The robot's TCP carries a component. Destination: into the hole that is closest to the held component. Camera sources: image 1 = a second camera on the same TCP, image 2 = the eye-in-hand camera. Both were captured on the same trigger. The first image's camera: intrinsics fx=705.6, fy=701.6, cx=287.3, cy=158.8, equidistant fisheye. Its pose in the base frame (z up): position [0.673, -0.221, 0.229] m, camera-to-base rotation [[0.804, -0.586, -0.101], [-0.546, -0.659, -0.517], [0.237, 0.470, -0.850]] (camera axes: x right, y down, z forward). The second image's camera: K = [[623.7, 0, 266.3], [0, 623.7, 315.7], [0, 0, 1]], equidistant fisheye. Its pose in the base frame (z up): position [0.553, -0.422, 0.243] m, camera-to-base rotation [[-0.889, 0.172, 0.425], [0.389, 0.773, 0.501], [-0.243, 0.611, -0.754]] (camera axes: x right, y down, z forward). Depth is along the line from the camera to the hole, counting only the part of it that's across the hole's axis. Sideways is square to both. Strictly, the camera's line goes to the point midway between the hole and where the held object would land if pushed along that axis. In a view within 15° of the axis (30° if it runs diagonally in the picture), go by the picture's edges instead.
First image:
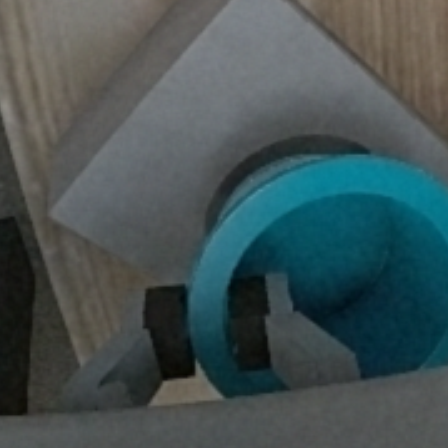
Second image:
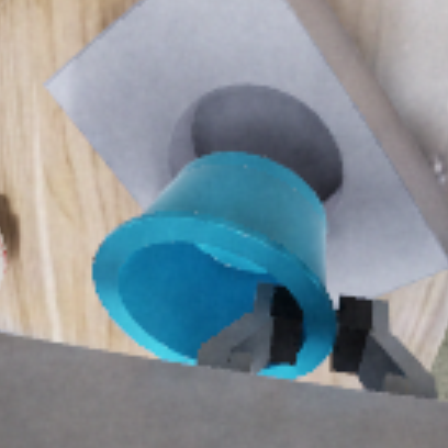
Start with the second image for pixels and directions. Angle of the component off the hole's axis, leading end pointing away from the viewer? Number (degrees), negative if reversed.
-12
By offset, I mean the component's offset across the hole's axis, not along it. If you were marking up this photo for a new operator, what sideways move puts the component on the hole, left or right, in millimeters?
Left, 6.4 mm
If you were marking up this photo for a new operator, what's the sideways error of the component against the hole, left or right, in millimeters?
Right, 6.4 mm
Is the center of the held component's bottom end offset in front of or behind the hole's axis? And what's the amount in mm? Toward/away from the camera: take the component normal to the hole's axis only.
5.4 mm behind
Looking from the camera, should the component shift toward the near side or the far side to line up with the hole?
Near side
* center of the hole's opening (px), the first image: (303, 224)
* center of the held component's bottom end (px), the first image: (305, 242)
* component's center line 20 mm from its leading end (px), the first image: (322, 270)
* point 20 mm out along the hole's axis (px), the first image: (320, 260)
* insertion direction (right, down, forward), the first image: [-0.24, -0.47, 0.85]
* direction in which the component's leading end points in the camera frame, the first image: [-0.20, -0.26, 0.94]
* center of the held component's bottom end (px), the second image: (247, 216)
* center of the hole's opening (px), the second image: (253, 170)
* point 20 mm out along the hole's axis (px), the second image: (237, 195)
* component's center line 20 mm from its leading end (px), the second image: (230, 258)
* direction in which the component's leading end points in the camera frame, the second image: [0.25, -0.77, 0.59]
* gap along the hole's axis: 19.5 mm
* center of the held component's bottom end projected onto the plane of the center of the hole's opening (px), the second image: (261, 190)
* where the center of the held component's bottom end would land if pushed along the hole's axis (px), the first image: (289, 208)
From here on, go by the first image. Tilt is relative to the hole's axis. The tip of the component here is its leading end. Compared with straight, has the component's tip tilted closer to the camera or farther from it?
Farther from the camera.
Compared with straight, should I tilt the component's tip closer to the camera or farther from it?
Closer to the camera.
